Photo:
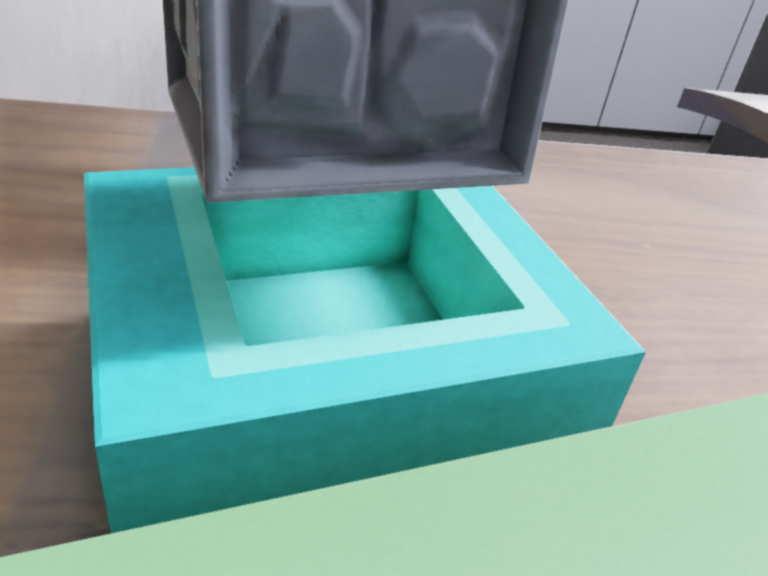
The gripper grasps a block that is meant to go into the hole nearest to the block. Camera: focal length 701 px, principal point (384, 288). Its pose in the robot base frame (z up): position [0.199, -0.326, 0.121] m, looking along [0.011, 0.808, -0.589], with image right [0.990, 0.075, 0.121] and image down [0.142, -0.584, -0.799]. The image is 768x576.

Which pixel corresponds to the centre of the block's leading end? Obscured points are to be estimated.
(332, 135)

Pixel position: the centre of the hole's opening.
(350, 244)

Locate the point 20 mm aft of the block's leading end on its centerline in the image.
(339, 22)

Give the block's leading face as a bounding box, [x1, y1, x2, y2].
[168, 92, 530, 204]

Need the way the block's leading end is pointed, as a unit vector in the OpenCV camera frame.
[-0.09, 0.85, 0.51]

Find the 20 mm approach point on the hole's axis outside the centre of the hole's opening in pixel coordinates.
(360, 156)

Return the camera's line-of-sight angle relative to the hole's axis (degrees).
57°

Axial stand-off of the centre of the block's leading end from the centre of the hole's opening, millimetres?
24.4 mm

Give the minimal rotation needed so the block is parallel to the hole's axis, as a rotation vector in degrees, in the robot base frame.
[5, 2, 0]

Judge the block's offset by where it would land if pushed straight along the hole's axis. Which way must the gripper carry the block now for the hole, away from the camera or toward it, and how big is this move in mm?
Away from the camera, 1.5 mm.

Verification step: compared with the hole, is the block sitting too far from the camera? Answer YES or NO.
NO

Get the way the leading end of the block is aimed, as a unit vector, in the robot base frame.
[0.03, -0.09, -1.00]

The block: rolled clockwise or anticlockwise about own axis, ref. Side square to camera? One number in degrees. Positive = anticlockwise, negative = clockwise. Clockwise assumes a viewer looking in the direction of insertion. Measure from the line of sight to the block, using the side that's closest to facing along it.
+18

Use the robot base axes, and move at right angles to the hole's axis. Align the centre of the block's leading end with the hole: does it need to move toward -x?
no

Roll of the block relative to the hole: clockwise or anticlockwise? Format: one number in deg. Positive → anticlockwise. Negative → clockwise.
0

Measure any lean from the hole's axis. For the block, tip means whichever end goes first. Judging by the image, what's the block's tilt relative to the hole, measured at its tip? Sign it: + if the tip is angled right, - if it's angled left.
2°

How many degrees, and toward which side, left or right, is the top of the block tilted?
2 degrees, left

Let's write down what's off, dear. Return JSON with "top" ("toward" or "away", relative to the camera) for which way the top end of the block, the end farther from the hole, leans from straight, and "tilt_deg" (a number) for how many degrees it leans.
{"top": "away", "tilt_deg": 5}

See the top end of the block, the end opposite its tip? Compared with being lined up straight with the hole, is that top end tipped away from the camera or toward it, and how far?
Away from the camera, 5 degrees.

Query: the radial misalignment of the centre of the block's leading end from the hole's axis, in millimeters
5.8 mm
